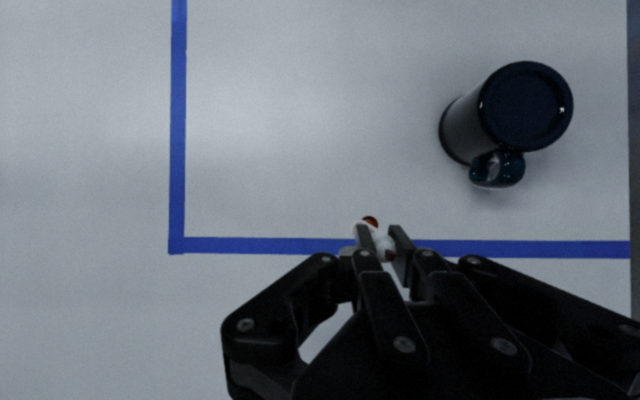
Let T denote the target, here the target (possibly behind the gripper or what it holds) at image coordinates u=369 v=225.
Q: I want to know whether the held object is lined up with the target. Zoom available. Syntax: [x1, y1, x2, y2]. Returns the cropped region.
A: [310, 190, 410, 290]
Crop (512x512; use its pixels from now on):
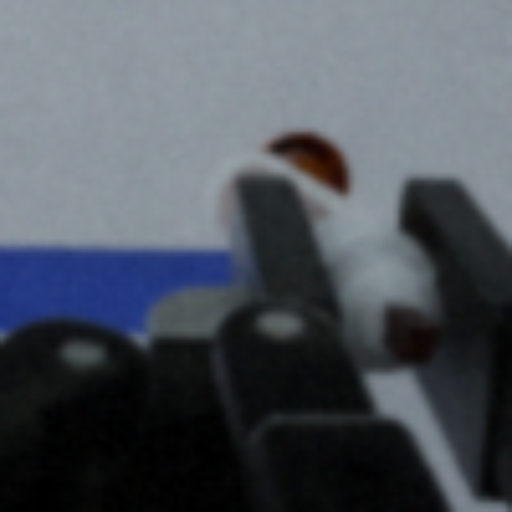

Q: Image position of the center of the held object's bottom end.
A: [254, 198]

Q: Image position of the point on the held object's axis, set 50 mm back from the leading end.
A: [304, 243]

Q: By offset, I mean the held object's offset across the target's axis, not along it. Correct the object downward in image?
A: No

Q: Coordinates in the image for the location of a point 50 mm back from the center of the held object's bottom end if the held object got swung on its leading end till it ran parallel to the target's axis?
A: [287, 233]

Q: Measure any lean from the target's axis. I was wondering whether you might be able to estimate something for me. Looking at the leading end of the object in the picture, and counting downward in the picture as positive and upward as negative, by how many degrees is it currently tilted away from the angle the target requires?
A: -2°

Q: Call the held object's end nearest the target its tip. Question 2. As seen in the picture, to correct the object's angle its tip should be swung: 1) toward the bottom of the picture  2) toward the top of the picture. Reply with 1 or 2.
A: 1

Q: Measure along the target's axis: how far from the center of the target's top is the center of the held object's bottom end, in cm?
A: Unclear when looking along the axis: probably 0 to 1.4 cm. A side view would settle it.

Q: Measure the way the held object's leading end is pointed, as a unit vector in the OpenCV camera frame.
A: [0.01, -0.02, 1.00]

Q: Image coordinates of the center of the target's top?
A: [304, 183]

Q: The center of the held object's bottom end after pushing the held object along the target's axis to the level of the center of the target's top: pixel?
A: [252, 196]

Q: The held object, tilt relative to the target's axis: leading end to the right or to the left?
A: Left

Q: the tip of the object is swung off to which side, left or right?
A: left
